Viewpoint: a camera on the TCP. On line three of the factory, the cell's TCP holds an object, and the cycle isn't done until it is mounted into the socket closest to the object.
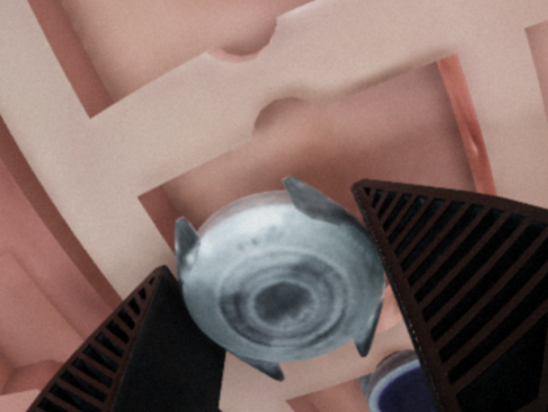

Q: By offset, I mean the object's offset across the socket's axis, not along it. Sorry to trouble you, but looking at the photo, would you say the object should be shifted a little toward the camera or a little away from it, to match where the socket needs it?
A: toward
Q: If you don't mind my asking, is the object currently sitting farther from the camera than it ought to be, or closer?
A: farther
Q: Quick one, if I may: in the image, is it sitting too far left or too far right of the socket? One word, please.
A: left
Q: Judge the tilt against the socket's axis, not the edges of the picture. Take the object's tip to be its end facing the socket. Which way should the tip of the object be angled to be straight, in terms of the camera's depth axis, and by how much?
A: Away from the camera, 2°
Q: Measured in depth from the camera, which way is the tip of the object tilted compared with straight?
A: Toward the camera
